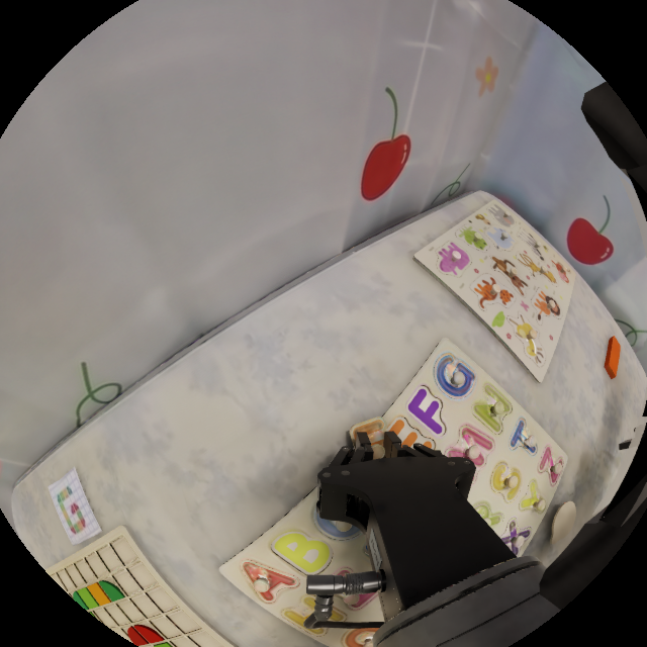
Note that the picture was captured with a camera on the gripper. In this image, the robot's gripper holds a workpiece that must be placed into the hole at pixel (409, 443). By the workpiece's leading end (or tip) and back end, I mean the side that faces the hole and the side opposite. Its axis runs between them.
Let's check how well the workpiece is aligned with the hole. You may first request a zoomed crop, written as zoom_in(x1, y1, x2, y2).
zoom_in(270, 330, 470, 530)
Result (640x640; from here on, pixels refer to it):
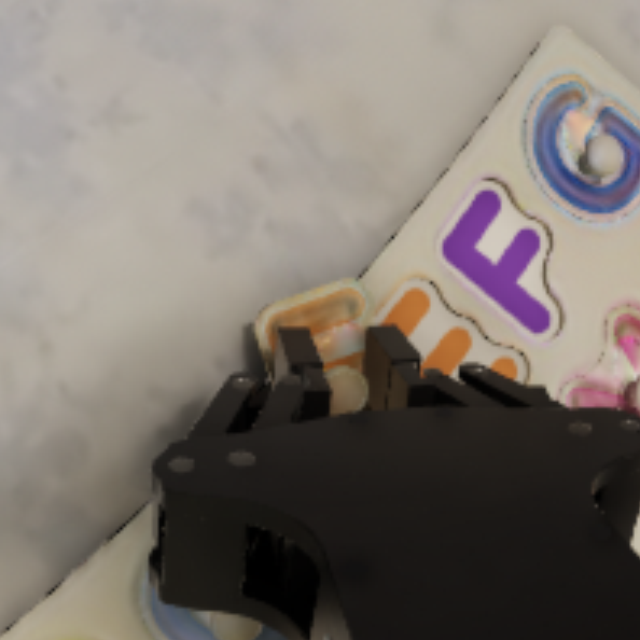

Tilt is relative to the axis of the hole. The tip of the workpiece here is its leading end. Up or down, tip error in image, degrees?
Up 5°

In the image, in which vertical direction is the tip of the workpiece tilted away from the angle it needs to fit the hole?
Up

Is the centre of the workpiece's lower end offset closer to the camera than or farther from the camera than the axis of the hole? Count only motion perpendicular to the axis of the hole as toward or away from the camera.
Closer

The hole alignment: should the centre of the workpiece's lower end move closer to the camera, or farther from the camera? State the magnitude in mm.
Farther, 31.1 mm

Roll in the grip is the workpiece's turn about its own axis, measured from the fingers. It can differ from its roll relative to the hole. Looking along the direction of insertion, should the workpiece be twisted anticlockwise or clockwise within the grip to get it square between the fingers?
clockwise

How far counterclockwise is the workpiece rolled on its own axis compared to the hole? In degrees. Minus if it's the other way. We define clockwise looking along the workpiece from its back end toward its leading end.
-30

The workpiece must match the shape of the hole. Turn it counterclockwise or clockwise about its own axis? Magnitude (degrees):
Counterclockwise, 30°
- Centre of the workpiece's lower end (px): (335, 375)
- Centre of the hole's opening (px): (445, 362)
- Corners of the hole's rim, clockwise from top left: (412, 264), (540, 364), (475, 460), (341, 358)
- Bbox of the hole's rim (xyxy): [341, 264, 540, 460]
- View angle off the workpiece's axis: 14°
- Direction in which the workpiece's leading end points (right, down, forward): [-0.03, 0.40, 0.92]
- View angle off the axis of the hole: 21°
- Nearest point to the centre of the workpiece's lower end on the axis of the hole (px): (454, 361)
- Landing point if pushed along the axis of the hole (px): (329, 376)
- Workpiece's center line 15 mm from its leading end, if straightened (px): (351, 374)
